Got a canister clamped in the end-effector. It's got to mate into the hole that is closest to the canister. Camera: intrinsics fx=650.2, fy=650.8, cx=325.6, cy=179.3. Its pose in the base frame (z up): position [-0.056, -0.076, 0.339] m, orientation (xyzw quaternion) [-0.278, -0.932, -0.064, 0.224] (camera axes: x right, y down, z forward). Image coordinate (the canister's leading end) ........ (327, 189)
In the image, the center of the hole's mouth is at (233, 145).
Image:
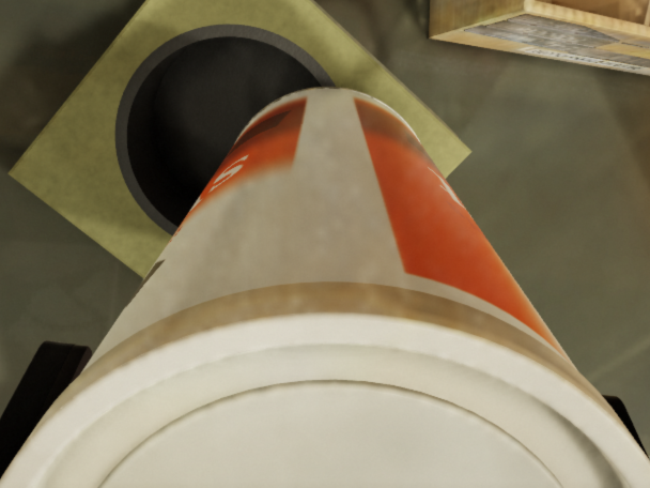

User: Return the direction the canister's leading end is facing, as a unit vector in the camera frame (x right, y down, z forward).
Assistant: [0.00, -0.26, 0.97]
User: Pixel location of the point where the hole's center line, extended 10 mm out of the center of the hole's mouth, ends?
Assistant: (229, 151)
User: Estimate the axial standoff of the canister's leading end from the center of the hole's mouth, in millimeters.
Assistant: 2.5 mm
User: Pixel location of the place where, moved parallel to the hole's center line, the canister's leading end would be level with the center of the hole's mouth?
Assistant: (327, 187)
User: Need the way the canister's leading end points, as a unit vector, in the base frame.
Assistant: [-0.51, 0.02, -0.86]
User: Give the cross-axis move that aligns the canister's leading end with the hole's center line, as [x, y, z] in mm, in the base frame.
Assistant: [19.2, -31.0, -11.4]
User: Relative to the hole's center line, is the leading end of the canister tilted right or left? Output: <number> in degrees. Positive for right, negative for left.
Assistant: +0.7
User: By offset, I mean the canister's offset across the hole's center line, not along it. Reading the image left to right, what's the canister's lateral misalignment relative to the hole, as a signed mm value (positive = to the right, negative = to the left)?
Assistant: +37.5 mm
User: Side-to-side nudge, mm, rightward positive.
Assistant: -37.5 mm
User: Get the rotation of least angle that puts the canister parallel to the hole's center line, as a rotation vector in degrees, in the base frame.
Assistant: [-1, 0, 1]
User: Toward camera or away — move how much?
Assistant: 7.5 mm toward the camera.
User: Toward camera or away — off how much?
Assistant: 7.5 mm away from the camera.
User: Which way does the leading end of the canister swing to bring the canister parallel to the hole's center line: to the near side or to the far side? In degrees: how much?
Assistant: Near side, 1.0 degrees
